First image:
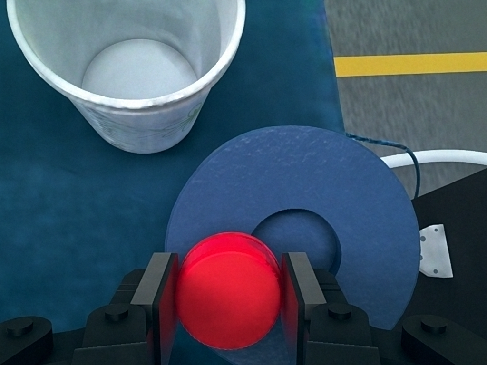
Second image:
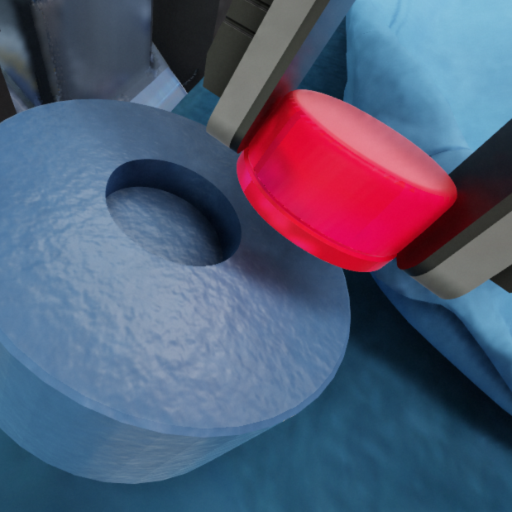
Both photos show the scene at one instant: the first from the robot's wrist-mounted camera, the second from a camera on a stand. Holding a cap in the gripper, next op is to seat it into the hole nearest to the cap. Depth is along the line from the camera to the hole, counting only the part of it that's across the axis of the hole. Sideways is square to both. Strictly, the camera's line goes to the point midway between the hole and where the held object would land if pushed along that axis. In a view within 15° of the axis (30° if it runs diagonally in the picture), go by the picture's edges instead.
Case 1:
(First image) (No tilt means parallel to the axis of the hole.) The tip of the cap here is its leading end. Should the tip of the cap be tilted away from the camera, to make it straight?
Yes

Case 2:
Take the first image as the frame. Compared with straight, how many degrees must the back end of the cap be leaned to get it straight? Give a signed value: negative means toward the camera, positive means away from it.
-2.8°

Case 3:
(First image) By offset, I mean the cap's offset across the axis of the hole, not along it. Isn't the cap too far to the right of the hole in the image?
No

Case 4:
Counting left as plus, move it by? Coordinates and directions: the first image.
-21.9 mm

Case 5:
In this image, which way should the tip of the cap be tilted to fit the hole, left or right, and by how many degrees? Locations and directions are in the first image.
Left, 1.6 degrees
